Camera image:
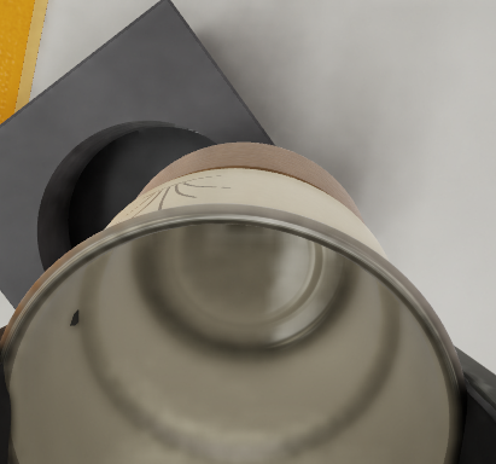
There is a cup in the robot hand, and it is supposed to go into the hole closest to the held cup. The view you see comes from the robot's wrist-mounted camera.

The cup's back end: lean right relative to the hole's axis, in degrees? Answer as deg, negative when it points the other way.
-1

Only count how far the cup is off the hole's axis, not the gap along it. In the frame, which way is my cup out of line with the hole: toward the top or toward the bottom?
bottom

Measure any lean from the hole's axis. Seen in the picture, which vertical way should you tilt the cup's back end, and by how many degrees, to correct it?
Up, 12°

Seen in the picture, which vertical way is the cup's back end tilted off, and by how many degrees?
Down, 12°

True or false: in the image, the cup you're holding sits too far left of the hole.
False

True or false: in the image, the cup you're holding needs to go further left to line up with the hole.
True
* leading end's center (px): (245, 256)
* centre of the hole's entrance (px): (149, 235)
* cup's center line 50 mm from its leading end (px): (236, 338)
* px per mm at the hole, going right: 3.1
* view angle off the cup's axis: 21°
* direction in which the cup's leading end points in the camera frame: [0.05, -0.32, 0.95]
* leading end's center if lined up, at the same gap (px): (139, 242)
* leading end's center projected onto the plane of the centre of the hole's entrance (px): (246, 248)
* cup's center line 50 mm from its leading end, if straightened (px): (240, 291)
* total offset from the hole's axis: 31.0 mm
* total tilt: 12°
